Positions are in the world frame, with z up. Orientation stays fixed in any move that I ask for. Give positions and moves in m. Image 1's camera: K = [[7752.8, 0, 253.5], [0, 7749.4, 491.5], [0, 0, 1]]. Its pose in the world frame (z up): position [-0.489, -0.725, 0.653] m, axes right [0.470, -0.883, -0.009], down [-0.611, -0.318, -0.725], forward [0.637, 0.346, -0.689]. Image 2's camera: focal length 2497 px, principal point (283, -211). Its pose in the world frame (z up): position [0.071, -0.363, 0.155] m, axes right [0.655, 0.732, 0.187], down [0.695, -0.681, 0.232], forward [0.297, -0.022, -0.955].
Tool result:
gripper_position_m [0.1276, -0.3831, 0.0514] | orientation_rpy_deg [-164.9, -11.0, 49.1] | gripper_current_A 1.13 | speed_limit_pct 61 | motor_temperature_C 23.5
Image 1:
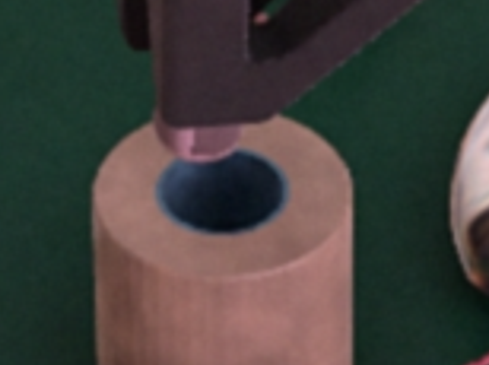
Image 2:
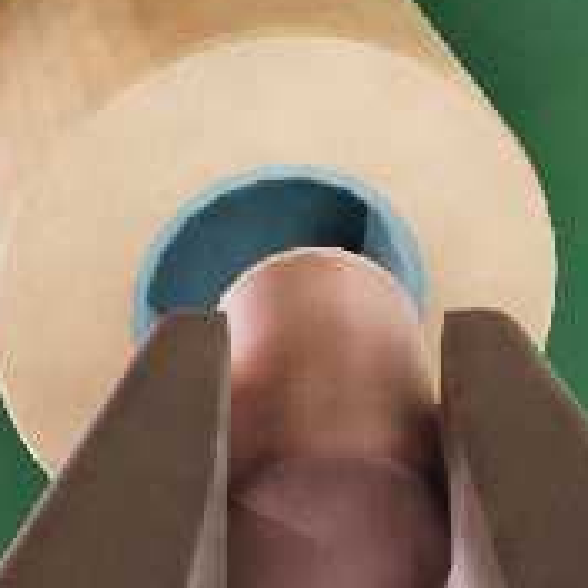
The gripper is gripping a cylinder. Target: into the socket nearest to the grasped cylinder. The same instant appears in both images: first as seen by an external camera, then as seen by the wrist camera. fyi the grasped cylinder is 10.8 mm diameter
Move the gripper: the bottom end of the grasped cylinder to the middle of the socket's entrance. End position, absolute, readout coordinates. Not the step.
[0.1301, -0.3850, 0.0409]
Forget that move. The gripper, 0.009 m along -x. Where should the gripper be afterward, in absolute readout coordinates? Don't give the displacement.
[0.1186, -0.3831, 0.0514]
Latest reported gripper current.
1.13 A
